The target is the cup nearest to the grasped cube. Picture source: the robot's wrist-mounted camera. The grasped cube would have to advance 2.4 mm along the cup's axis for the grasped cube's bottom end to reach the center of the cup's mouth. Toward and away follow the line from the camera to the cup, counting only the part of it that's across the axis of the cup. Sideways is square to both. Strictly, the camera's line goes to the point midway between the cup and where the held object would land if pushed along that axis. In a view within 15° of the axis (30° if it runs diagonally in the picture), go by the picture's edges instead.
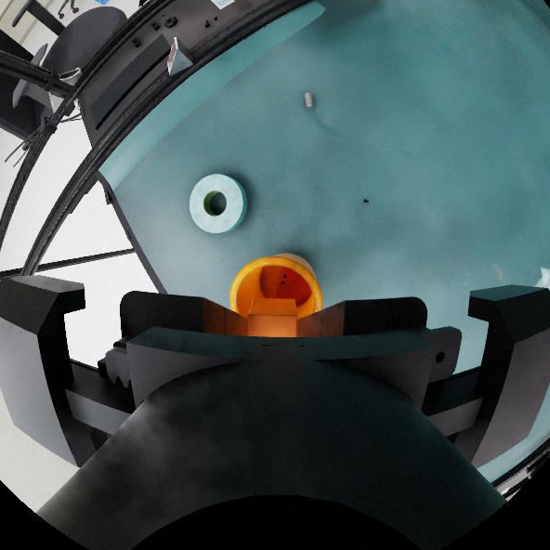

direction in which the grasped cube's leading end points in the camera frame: [0.06, -0.09, 0.99]
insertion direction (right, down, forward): [0.22, -0.06, 0.97]
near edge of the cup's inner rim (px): (292, 268)
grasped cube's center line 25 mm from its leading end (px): (272, 336)
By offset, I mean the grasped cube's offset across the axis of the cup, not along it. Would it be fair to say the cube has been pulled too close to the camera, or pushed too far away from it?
pushed
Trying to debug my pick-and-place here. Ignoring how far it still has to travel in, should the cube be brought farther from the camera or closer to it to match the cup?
Closer
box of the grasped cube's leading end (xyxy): [252, 297, 294, 334]
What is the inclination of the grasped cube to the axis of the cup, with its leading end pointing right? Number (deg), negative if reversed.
-9
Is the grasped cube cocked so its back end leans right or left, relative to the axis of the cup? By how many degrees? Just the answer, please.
right, 9 degrees
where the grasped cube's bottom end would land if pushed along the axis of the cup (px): (274, 315)
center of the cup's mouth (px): (274, 304)
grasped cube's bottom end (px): (273, 317)
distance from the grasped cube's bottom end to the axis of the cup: 8 mm
